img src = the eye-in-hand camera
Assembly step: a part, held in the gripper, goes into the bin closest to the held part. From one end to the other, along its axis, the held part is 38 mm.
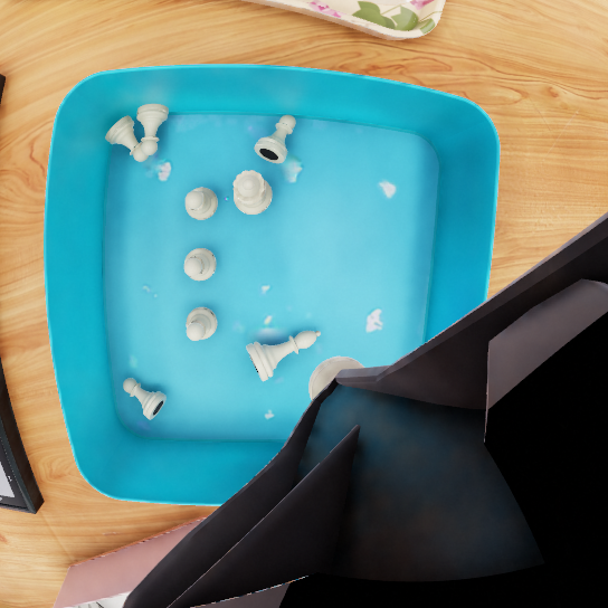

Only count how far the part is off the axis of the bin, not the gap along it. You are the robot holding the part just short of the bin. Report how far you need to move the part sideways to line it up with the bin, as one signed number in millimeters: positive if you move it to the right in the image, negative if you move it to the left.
-17 mm
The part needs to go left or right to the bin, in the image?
Left
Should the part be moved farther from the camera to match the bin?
No
